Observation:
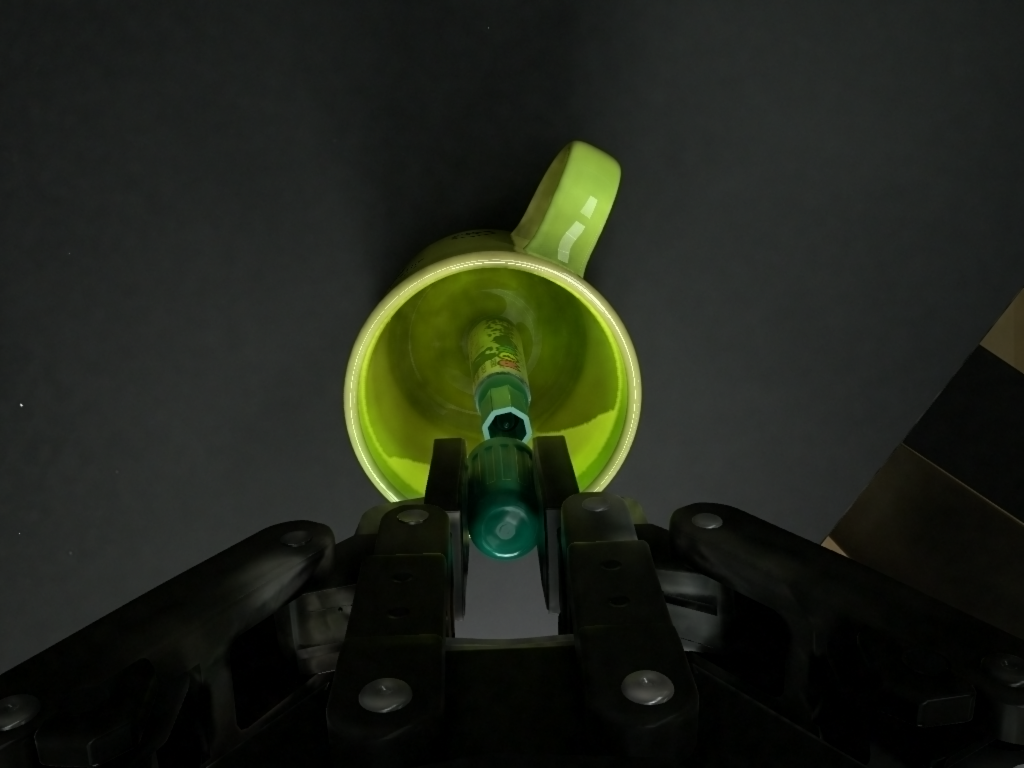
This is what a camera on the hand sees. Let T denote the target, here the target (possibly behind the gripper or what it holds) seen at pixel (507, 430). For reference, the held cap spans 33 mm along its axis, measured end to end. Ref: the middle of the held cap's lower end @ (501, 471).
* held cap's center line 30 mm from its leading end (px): (506, 523)
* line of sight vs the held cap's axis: 20°
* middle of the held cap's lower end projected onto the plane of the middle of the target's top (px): (498, 437)
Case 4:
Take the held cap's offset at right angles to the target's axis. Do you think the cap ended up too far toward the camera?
No
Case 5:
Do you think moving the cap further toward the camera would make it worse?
No
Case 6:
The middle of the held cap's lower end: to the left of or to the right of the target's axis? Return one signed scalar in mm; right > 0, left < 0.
-2.5
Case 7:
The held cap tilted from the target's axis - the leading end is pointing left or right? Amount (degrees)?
0°
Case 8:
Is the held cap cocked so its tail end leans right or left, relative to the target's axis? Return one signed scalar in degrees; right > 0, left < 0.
0
